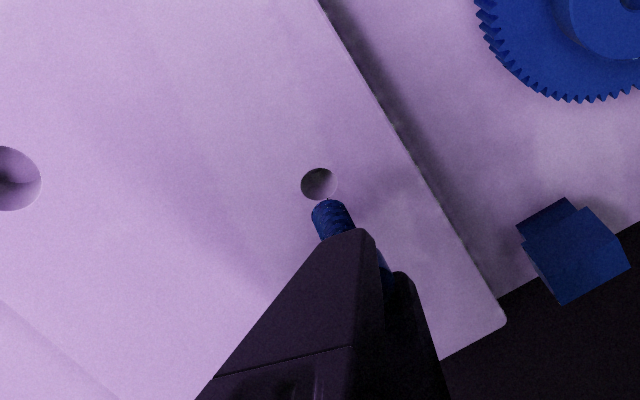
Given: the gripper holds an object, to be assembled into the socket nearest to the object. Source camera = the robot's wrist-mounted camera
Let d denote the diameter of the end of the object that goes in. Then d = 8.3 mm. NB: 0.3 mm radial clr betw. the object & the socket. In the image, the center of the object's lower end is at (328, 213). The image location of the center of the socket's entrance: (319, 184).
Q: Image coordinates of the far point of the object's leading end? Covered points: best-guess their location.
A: (332, 226)
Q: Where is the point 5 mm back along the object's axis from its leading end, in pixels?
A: (334, 225)
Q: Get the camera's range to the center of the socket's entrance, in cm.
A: 16.6 cm
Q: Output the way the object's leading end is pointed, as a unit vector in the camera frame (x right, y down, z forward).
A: [-0.25, -0.52, 0.82]
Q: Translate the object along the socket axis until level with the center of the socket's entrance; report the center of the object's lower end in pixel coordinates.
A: (319, 185)
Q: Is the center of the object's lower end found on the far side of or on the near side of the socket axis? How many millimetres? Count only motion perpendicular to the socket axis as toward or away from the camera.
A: far side, 0.1 mm
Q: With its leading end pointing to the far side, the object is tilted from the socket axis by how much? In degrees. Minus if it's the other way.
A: -3
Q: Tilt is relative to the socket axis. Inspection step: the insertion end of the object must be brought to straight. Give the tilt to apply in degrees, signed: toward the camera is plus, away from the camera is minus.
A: -3°
